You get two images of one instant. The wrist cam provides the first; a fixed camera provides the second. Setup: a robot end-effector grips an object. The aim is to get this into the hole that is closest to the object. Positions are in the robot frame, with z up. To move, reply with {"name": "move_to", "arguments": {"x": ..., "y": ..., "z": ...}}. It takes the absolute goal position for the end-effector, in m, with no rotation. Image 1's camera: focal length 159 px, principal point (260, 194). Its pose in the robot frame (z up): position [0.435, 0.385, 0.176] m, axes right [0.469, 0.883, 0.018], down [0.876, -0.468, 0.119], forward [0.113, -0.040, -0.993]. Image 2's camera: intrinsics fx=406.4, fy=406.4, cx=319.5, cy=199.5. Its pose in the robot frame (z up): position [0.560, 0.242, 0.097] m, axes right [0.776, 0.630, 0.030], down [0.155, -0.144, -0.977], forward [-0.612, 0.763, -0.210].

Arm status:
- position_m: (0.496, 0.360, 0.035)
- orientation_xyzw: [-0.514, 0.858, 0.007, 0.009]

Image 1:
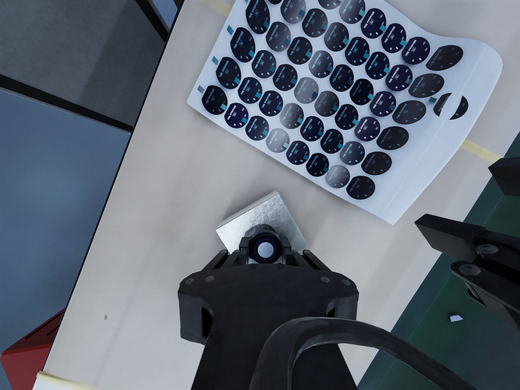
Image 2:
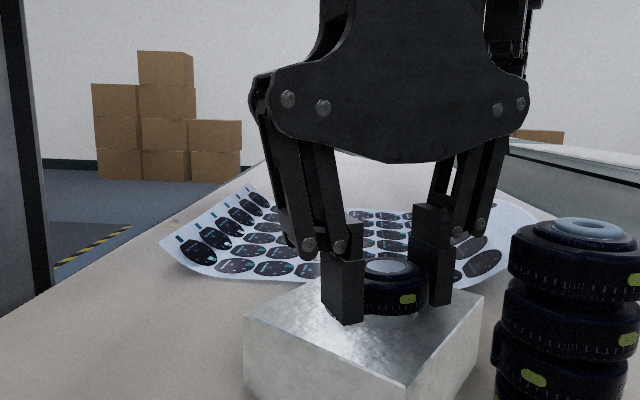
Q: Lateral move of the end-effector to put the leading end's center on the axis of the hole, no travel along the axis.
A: {"name": "move_to", "arguments": {"x": 0.492, "y": 0.359, "z": 0.035}}

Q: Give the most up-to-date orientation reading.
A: [-0.514, 0.858, 0.007, 0.009]
